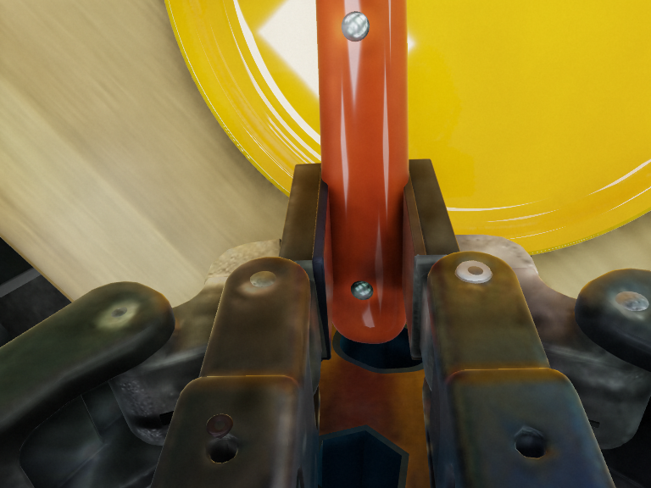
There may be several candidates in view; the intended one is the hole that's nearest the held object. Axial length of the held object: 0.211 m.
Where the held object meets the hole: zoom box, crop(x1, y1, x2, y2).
crop(230, 120, 560, 450)
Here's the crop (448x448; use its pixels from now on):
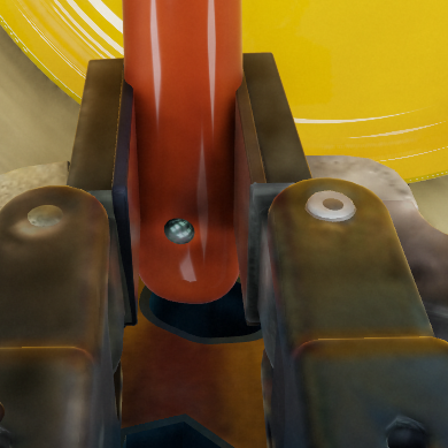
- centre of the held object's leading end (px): x=189, y=295
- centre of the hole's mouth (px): x=208, y=304
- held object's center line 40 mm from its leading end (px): x=182, y=68
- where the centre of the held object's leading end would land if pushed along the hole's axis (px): x=188, y=303
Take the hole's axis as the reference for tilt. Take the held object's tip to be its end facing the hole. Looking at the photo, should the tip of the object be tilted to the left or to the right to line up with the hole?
To the left.
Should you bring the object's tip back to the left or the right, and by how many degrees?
The left, 4.4°
